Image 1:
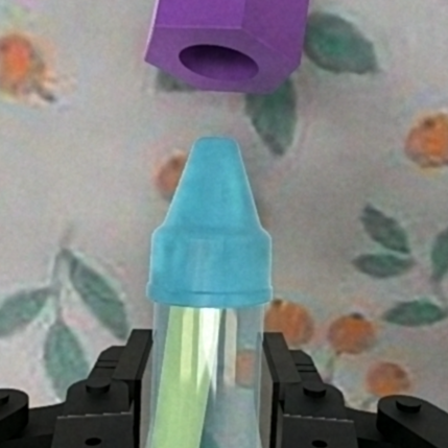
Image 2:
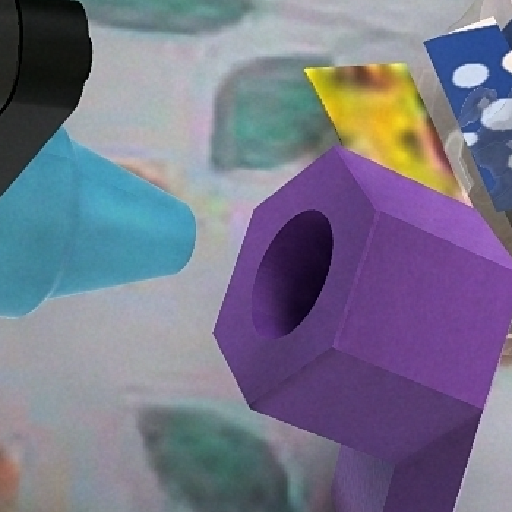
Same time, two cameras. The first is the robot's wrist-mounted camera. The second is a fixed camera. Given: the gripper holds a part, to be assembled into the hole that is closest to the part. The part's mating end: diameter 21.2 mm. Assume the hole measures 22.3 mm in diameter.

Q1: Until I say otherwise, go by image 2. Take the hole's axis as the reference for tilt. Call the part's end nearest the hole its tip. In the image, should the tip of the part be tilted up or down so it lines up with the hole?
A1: down
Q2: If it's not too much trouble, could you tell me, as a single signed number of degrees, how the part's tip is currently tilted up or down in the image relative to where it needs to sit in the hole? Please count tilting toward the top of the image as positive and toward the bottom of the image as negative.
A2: +13°
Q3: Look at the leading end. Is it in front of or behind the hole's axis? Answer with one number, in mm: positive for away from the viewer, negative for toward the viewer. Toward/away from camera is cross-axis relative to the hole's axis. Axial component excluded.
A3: -2
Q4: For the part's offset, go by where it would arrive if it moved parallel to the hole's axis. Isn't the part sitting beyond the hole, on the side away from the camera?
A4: No
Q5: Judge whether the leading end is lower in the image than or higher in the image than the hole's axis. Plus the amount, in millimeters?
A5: 2 mm lower
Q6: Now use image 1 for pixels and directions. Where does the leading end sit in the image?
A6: [216, 139]
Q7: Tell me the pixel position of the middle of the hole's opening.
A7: [218, 63]
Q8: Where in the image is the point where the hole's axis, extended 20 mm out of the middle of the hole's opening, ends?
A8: [206, 132]
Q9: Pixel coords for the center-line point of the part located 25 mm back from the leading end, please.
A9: [212, 232]
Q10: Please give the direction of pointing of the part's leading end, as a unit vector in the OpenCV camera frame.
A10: [0.04, -1.00, 0.03]
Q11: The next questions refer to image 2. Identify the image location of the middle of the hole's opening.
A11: [291, 274]
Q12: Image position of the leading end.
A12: [182, 239]
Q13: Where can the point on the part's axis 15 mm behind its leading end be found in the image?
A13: [93, 225]
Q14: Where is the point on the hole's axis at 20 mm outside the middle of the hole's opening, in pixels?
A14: [188, 230]
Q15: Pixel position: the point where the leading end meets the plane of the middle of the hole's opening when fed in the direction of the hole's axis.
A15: [293, 286]
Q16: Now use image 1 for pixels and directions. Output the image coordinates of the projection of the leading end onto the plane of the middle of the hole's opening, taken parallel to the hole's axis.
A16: [228, 65]
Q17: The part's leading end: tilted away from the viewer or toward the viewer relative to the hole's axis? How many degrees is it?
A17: 10° toward
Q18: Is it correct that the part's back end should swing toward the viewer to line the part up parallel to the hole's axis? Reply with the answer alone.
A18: yes
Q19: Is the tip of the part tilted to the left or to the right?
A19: The tip is tilted to the left.
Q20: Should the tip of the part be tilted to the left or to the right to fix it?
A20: The tip should be tilted to the right.
